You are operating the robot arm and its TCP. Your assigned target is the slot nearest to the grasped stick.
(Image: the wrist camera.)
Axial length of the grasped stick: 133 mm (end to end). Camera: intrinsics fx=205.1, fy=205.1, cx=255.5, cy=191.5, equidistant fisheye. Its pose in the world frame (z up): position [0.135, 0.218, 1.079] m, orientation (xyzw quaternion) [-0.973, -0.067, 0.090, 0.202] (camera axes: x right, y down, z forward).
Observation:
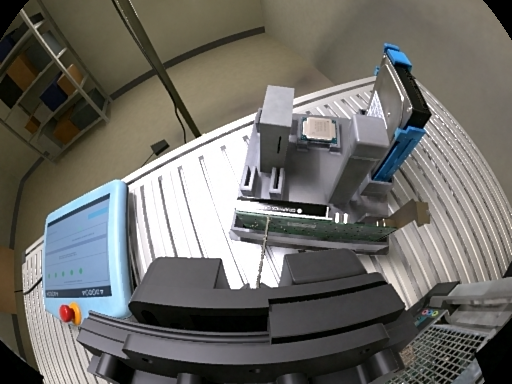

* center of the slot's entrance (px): (278, 145)
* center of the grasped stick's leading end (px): (268, 220)
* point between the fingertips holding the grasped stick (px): (254, 286)
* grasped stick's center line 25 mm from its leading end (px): (263, 248)
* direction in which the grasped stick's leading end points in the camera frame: [0.17, -0.87, 0.46]
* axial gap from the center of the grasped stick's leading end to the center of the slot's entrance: 86 mm
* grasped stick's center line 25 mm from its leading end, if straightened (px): (263, 248)
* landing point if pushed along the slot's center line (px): (279, 141)
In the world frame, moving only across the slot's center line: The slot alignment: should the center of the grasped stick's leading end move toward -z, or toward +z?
-z
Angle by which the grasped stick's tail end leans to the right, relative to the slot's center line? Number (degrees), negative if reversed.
0
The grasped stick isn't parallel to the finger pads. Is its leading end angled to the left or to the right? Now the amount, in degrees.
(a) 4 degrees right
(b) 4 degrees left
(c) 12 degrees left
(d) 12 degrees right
d
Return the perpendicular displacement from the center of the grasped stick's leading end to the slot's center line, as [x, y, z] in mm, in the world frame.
[-1.5, 0.0, -7.7]
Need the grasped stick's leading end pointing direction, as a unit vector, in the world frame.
[-0.01, 1.00, -0.09]
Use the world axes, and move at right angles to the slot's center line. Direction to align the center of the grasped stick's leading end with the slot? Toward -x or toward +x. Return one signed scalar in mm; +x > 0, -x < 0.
-2
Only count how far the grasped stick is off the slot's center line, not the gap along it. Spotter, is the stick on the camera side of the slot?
Yes
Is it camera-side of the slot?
Yes.
